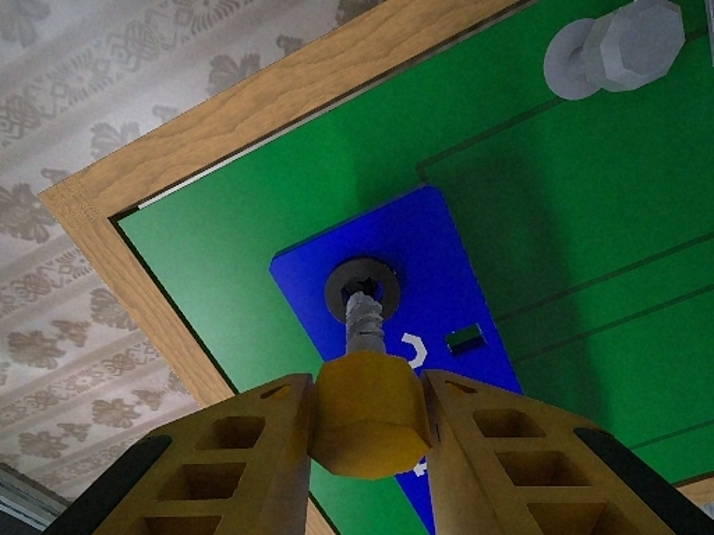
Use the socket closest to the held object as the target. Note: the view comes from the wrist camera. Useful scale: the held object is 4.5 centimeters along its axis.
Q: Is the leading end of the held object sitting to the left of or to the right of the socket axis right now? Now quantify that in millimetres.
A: right, 0.3 mm
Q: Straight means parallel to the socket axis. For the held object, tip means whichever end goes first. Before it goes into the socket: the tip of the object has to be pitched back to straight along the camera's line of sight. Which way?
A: Away from the lens
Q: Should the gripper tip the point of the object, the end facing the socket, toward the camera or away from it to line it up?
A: Away from it
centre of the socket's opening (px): [362, 295]
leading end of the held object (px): [363, 301]
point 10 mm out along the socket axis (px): [363, 309]
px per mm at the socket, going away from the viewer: 2.9
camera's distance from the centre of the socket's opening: 11.9 cm
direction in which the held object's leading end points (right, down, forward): [-0.01, -0.62, 0.79]
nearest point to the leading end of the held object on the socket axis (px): [363, 303]
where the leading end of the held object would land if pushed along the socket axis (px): [363, 293]
